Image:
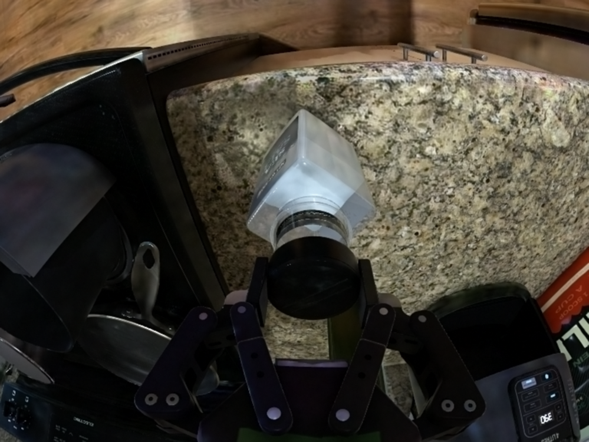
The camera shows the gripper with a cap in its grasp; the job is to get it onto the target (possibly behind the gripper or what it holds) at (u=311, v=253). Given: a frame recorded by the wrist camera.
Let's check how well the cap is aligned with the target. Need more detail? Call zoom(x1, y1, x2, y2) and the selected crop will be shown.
zoom(240, 180, 380, 320)
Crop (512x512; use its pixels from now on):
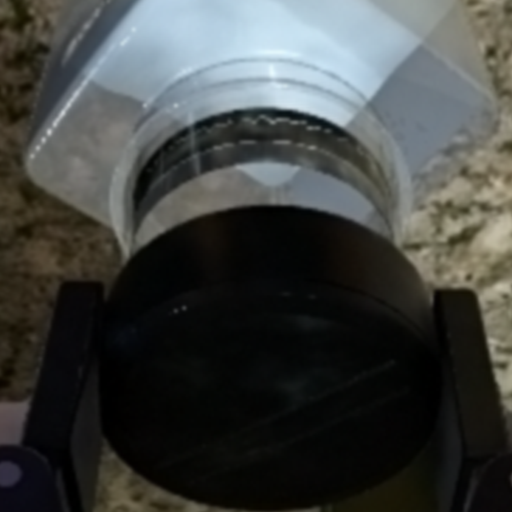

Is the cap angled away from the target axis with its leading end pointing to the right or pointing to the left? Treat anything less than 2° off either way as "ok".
ok

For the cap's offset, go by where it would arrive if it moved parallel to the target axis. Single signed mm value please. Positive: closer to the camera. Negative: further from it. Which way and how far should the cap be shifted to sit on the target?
3.2
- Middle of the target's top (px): [263, 268]
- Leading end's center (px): [268, 327]
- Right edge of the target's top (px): [404, 263]
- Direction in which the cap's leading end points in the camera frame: [0.04, -0.60, 0.80]
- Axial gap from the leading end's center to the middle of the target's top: 11.2 mm
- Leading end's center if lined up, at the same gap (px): [264, 314]
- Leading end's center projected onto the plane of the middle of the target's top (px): [267, 281]
